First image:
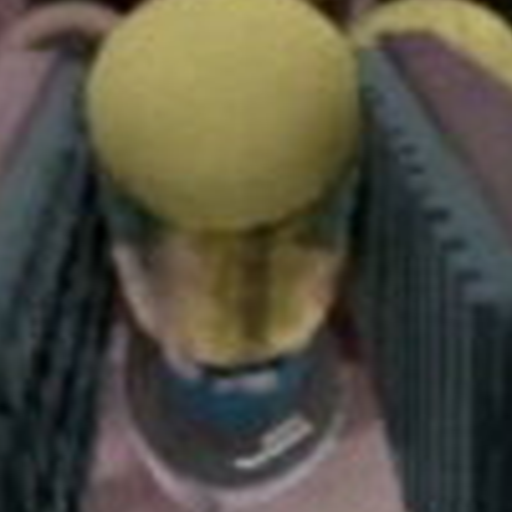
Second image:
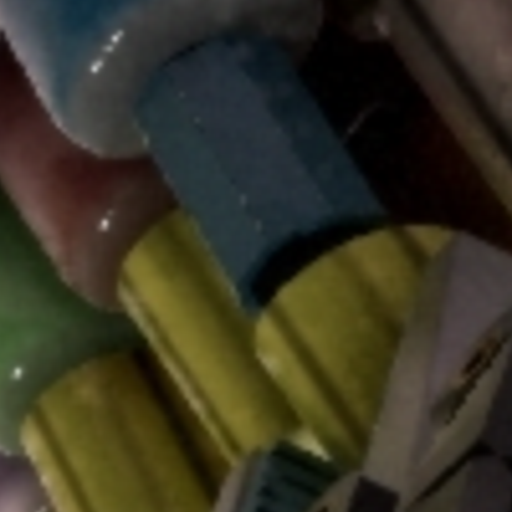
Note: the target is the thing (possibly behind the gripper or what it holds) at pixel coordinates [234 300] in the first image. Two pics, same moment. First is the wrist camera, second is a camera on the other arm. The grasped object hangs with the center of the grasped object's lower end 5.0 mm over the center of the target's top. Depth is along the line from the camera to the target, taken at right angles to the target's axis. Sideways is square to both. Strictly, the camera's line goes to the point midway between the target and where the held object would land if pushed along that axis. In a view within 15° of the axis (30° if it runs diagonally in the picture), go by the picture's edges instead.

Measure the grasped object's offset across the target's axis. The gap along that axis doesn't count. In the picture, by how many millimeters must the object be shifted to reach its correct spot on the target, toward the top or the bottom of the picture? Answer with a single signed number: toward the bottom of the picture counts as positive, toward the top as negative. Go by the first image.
+2.7 mm

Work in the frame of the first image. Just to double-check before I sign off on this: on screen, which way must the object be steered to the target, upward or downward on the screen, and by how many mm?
Downward, 2.7 mm

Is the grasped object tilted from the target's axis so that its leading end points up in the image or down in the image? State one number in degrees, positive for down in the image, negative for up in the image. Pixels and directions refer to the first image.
4

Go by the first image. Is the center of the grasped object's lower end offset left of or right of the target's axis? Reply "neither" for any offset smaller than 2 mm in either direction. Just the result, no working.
neither
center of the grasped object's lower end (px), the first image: [230, 260]
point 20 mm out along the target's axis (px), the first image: [236, 242]
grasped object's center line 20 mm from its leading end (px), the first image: [227, 179]
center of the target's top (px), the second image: [315, 267]
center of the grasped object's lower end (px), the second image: [356, 297]
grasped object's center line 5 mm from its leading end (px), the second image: [378, 327]
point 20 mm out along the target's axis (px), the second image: [389, 388]
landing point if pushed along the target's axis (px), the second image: [338, 267]
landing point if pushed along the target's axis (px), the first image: [230, 274]

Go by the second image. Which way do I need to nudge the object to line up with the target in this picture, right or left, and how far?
Left, 1.8 mm

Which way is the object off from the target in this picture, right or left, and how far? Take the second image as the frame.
Right, 1.8 mm
